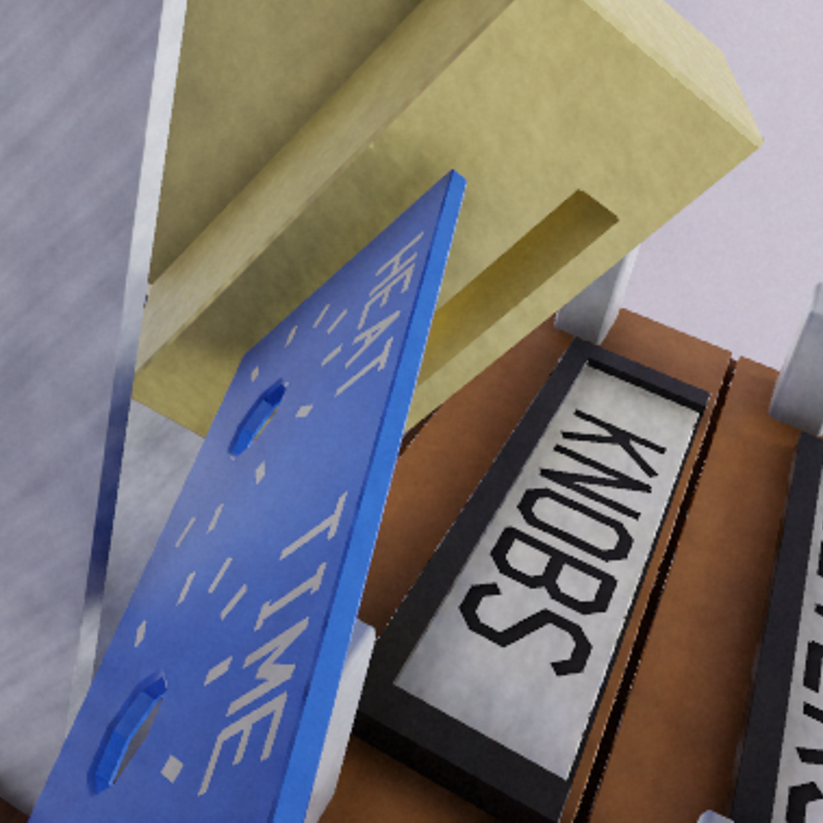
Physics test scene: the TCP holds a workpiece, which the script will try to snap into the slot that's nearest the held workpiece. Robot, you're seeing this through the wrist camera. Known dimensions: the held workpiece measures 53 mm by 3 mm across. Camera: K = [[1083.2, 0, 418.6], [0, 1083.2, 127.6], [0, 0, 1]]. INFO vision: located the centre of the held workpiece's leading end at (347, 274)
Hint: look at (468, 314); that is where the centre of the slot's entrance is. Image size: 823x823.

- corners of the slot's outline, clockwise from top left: (334, 398), (579, 187), (621, 219), (374, 422)
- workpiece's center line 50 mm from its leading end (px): (246, 542)
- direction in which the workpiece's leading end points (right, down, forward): [0.17, -0.50, 0.85]
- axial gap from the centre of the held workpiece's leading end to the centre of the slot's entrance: 3.2 mm
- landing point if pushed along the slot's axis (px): (348, 260)
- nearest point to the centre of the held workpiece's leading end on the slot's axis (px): (469, 328)
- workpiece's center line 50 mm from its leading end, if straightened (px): (317, 559)
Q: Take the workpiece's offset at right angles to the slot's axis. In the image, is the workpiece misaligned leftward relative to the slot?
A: Yes
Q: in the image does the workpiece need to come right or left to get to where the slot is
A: right
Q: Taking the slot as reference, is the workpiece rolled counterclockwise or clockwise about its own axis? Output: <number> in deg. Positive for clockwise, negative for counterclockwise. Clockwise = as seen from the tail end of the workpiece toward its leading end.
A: 0
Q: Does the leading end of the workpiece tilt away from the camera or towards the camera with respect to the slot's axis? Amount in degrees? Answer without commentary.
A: away, 2°
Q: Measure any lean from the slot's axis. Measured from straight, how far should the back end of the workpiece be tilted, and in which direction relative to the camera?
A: 2°, away from the camera
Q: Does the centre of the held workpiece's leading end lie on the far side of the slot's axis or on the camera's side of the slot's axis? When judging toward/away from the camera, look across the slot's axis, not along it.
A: camera's side
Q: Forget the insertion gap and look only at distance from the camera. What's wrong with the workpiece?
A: Too close to the camera.
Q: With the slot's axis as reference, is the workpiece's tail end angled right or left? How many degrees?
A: left, 9°
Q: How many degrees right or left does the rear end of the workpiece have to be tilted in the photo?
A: 9° right.
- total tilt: 10°
